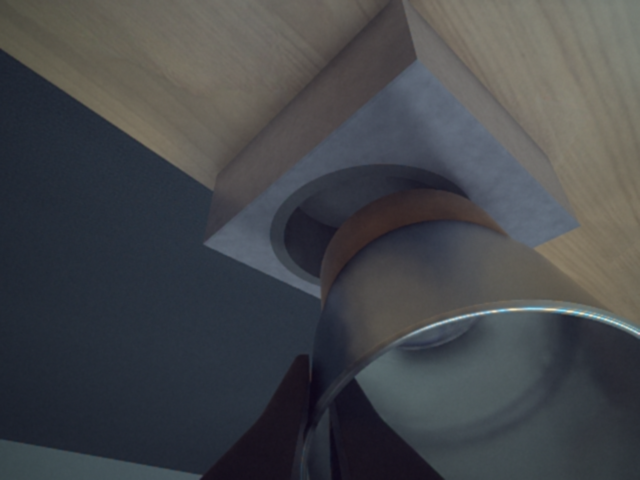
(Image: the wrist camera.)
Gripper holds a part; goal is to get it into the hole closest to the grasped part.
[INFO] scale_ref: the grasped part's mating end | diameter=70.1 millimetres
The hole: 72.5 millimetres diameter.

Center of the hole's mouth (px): (371, 240)
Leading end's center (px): (413, 278)
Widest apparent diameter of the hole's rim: 179 px
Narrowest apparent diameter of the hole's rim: 109 px
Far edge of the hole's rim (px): (379, 285)
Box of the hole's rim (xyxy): [283, 176, 462, 286]
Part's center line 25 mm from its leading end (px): (429, 315)
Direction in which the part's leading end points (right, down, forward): [0.00, -0.39, 0.92]
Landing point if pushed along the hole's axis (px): (406, 230)
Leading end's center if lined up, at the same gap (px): (376, 287)
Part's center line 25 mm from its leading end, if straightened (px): (424, 341)
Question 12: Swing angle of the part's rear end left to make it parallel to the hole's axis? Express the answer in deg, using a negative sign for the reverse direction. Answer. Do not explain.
+5
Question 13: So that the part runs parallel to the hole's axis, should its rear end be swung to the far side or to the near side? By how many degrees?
28 degrees to the far side
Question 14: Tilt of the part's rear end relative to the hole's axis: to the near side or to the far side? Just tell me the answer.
Near side
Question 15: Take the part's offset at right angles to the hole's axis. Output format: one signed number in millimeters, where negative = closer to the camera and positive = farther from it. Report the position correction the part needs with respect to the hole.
3.7
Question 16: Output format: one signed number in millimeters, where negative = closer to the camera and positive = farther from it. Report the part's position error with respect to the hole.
-3.7
